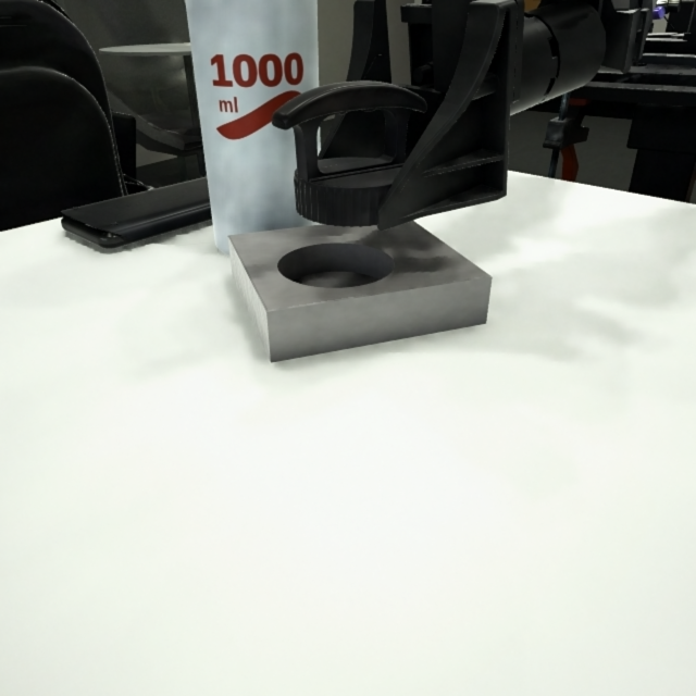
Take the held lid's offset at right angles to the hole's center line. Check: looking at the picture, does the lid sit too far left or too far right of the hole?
Too far right
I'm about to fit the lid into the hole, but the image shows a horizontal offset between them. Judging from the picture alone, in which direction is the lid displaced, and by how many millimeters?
Right, 11 mm.
